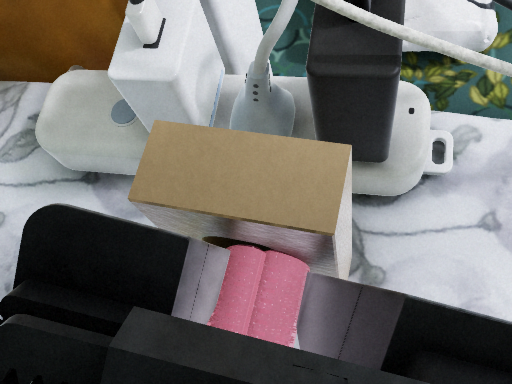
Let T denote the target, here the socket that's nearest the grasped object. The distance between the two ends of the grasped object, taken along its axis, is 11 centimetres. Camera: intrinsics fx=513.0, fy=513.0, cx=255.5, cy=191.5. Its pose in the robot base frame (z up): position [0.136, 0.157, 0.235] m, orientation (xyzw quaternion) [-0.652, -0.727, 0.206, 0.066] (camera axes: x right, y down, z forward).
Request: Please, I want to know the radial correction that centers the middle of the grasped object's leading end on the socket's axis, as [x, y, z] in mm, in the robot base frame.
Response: [-0.8, -8.2, -0.2]

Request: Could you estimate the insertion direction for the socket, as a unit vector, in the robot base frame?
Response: [-1.00, 0.09, 0.00]

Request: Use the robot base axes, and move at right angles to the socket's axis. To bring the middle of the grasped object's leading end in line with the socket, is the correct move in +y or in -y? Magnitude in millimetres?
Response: 8.2 mm -y

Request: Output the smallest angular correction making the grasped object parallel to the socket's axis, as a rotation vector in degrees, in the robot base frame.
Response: [0, 1, 0]

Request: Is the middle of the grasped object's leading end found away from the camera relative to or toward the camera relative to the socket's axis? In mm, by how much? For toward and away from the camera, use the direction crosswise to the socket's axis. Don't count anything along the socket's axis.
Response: 2.1 mm toward

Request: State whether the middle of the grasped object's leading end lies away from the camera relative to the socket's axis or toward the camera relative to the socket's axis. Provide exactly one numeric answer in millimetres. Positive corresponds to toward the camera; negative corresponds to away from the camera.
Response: 2.1
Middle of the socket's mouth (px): [244, 251]
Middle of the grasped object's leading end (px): [268, 257]
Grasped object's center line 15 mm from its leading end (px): [257, 303]
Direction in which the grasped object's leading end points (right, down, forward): [0.24, -0.90, 0.36]

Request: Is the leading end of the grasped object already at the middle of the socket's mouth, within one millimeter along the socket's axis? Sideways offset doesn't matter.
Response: Yes
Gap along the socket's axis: 0.5 mm
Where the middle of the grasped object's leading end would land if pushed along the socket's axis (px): [268, 256]
